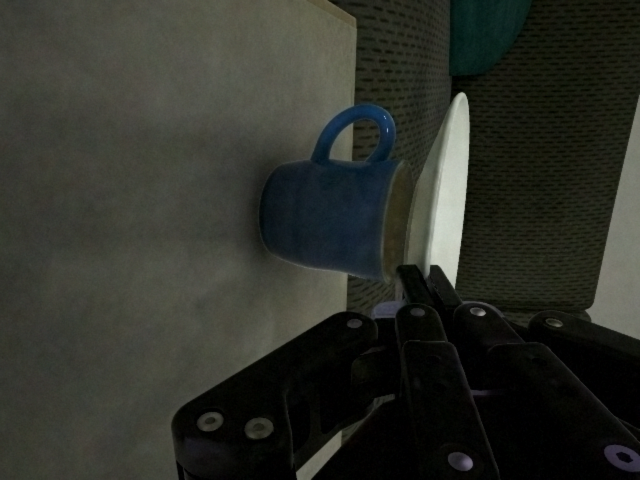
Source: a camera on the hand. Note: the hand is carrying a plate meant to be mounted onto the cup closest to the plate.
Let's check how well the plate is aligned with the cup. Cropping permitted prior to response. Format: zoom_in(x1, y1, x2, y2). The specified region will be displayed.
zoom_in(320, 130, 580, 390)
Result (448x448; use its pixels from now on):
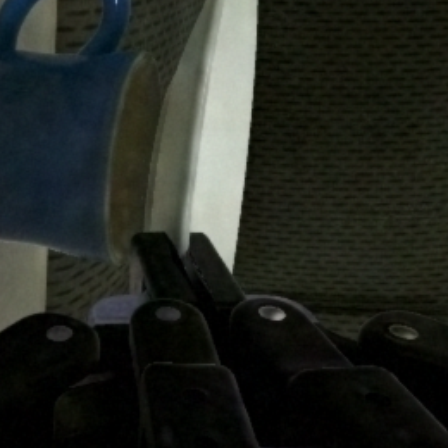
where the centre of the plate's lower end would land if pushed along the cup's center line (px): [138, 183]
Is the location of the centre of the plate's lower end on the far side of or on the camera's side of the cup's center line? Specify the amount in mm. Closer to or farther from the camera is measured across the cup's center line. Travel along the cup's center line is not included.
Can't tell exactly from this view: somewhere between 3.0 mm to the camera's side and 8.0 mm to the far side. I'd look again from closer, or from another side.
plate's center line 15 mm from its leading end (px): [221, 193]
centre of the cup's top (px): [137, 159]
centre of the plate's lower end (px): [169, 187]
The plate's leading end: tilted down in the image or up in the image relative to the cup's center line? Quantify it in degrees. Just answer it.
down, 0.4°
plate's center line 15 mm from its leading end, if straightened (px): [221, 193]
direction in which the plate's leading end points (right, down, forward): [-0.92, -0.11, 0.37]
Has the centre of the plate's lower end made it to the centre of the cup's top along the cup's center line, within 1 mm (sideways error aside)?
no
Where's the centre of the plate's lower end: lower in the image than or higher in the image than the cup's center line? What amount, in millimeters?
lower, 7.0 mm
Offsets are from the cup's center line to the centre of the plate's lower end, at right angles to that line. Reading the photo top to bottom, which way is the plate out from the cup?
Toward the bottom
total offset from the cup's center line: 8.8 mm
